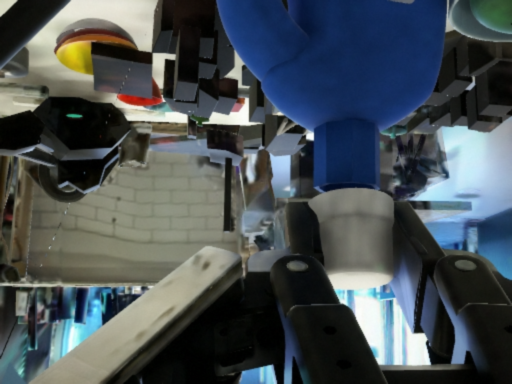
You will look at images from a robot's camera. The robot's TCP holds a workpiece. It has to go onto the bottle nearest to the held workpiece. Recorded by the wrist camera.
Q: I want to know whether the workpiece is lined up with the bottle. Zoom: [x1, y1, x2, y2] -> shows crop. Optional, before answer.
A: [250, 130, 430, 310]
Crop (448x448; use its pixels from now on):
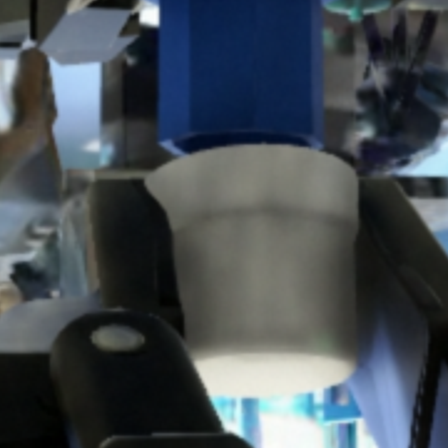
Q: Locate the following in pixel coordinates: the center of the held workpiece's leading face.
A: (247, 186)
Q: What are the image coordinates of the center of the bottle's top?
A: (241, 145)
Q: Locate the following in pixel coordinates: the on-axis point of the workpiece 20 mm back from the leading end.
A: (258, 350)
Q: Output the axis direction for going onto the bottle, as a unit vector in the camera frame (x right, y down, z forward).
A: [0.02, -0.98, 0.18]
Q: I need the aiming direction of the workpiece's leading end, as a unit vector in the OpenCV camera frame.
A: [0.01, -0.91, 0.40]
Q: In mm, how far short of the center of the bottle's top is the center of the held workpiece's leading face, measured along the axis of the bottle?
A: 5.9 mm
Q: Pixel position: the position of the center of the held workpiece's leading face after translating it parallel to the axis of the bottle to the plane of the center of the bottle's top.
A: (247, 137)
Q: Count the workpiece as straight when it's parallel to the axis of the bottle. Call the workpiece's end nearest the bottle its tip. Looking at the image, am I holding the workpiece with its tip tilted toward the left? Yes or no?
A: Yes
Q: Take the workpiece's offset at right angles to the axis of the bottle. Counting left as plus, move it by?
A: 0.7 mm
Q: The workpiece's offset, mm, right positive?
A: 0.7 mm
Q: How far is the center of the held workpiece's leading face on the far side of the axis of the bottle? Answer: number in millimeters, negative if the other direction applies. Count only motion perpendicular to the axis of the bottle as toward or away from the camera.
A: -4.7
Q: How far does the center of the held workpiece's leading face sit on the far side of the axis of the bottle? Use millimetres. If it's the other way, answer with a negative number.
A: -4.7
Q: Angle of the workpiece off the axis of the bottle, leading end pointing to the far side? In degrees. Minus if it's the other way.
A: +13
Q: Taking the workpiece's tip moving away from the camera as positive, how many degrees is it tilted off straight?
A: 13°
